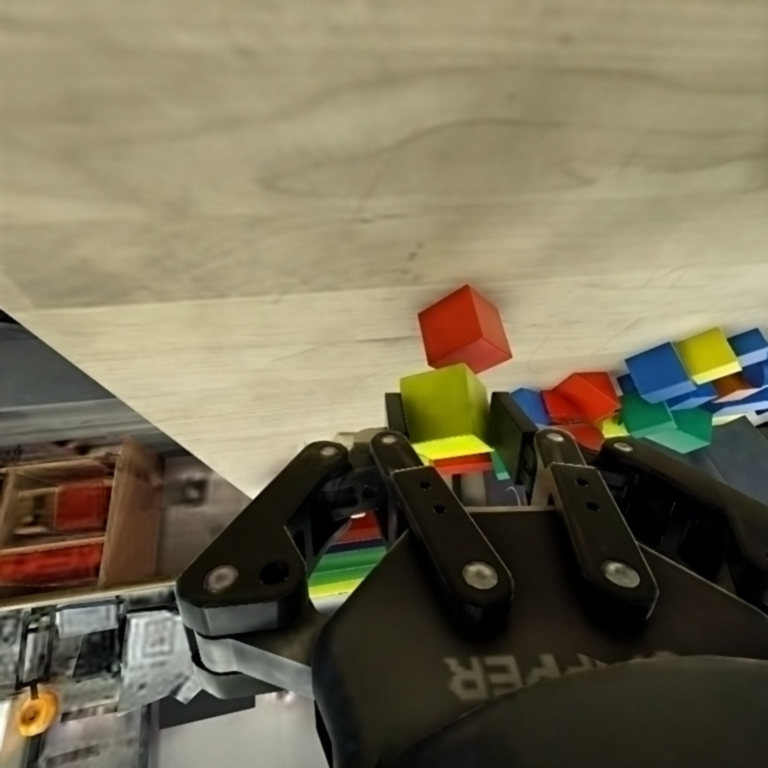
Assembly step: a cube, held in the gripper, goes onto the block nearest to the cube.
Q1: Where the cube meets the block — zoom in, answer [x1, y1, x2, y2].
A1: [310, 240, 570, 500]
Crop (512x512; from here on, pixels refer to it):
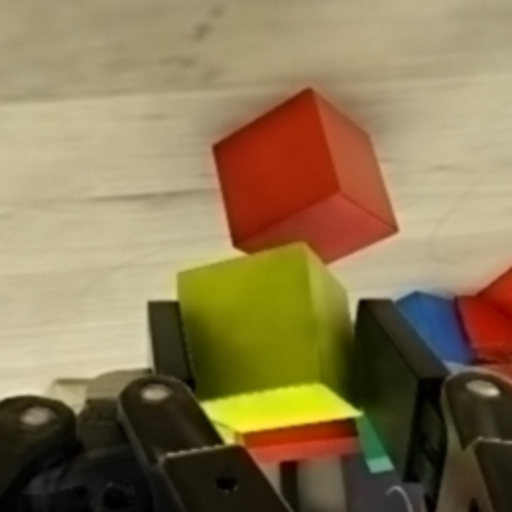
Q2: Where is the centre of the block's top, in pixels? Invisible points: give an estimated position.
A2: (317, 240)
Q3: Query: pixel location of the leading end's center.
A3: (264, 280)
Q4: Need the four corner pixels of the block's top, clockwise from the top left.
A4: (230, 248), (341, 193), (402, 233), (298, 279)
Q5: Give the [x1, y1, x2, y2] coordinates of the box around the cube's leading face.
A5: [174, 239, 347, 314]
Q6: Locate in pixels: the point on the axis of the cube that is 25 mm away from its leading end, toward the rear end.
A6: (274, 391)
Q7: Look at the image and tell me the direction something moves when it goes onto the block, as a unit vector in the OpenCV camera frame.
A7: [-0.14, -0.90, 0.42]
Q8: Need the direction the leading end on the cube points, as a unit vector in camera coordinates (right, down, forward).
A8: [-0.02, -0.92, 0.40]
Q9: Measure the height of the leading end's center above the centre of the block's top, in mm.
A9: 12.1 mm
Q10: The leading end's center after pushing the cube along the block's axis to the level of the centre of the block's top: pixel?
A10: (253, 232)
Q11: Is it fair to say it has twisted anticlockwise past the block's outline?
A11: No
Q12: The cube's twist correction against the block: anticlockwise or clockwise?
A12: The twist correction is anticlockwise.
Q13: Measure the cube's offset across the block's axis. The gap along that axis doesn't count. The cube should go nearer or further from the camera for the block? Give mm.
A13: Further, 12.2 mm.
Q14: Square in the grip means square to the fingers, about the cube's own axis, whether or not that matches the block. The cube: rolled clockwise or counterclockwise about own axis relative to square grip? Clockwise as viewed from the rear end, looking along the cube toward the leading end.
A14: Counterclockwise
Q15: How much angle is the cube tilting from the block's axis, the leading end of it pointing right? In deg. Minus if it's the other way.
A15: 7
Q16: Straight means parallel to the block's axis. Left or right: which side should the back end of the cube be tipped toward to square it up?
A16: Right
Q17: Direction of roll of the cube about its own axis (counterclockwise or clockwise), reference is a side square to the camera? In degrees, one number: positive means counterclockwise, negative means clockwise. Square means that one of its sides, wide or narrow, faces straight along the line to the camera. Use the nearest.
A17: 20
